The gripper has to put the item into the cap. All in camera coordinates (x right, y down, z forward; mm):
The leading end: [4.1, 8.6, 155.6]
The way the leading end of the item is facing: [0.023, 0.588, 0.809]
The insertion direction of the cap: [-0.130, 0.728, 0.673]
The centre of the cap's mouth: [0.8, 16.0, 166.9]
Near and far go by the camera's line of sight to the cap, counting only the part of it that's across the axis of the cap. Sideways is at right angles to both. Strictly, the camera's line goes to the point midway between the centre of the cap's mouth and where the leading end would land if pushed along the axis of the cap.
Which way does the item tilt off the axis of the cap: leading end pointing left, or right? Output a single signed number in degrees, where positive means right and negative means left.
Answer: 7
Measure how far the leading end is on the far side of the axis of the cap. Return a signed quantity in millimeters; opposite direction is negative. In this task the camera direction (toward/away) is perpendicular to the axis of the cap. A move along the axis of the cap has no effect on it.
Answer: -3.0
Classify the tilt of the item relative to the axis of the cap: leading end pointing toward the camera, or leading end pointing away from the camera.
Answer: away
